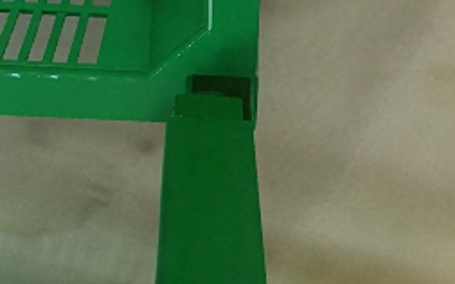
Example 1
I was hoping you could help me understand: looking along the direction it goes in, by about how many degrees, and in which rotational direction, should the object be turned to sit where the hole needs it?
5° counterclockwise
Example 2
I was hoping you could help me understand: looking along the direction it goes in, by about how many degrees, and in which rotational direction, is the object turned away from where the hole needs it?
5° clockwise
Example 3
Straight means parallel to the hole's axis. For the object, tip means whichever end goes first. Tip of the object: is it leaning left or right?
Left.
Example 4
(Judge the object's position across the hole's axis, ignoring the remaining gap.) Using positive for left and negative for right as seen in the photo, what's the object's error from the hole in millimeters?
+2.8 mm
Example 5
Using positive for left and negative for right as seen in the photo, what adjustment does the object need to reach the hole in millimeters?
-2.8 mm
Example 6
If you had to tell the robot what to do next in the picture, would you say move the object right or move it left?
I'd say move it right.
